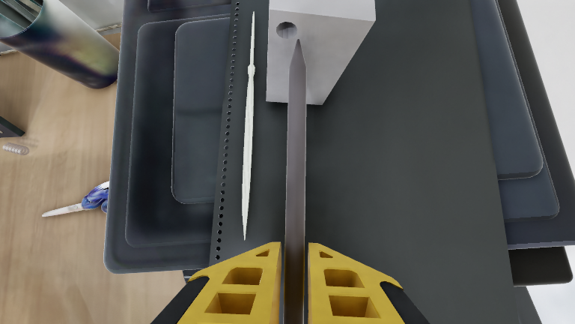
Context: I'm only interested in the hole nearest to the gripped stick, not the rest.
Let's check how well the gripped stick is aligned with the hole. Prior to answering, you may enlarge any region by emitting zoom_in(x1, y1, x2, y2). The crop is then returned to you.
zoom_in(250, 0, 370, 120)
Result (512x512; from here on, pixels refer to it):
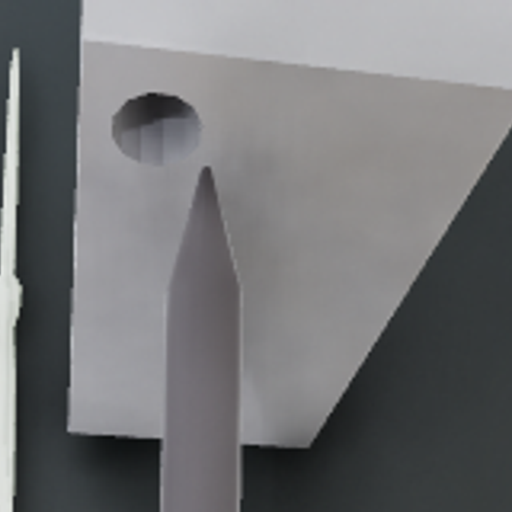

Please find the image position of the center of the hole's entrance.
x=157, y=131

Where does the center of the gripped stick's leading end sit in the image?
x=206, y=166

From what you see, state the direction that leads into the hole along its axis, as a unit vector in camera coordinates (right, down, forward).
[0.01, -0.98, 0.18]

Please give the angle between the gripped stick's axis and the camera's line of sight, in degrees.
54

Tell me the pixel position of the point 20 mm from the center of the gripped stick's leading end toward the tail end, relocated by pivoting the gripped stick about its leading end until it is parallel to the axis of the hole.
x=205, y=333

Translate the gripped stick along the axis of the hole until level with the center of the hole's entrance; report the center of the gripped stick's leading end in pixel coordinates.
x=206, y=149

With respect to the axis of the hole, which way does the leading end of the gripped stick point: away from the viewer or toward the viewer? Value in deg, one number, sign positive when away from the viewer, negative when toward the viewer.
-4

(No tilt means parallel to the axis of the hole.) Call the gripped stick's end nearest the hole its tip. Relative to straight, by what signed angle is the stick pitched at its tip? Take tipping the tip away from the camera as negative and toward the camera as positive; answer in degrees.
+4°

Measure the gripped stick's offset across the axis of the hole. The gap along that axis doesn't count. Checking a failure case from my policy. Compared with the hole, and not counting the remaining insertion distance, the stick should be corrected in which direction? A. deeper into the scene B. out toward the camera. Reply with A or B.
B

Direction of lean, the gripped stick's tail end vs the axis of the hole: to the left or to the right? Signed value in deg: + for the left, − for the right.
0

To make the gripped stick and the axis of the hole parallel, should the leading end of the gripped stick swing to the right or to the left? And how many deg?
0°

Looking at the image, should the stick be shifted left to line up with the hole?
Yes

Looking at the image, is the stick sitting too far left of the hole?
No
